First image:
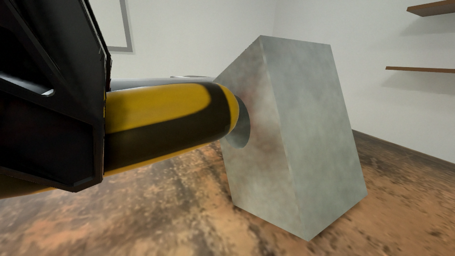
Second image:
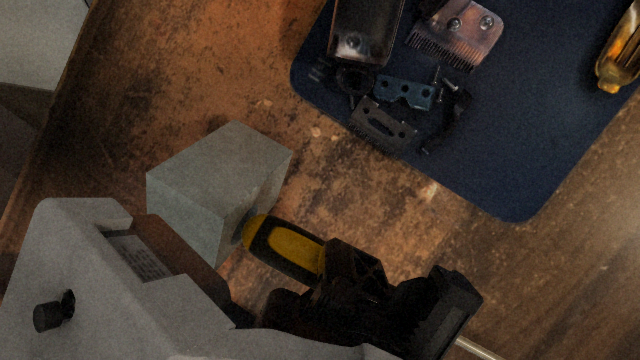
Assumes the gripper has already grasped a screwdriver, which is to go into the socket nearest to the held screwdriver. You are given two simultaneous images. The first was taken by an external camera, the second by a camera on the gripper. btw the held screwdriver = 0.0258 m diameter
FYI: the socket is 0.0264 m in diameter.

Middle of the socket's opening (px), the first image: (233, 122)
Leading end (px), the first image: (234, 106)
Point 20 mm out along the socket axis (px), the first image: (194, 129)
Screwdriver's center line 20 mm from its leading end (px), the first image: (191, 115)
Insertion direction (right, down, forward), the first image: [0.86, -0.16, 0.49]
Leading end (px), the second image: (244, 224)
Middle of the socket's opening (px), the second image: (244, 224)
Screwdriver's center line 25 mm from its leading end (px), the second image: (285, 246)
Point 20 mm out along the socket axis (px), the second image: (274, 242)
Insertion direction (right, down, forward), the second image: [-0.87, -0.48, 0.12]
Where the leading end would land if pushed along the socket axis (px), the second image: (241, 222)
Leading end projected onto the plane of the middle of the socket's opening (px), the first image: (238, 105)
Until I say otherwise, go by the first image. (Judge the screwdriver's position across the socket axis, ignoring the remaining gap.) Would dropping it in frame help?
Yes
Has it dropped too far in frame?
No
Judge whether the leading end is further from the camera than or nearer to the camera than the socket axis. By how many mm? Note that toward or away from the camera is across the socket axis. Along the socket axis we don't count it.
Nearer, 6.7 mm
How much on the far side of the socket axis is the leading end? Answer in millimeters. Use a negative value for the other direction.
-6.7
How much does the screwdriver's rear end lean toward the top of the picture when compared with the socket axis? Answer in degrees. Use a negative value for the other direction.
-5
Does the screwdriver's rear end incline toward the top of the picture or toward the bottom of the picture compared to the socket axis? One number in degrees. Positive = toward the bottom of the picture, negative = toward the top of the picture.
5
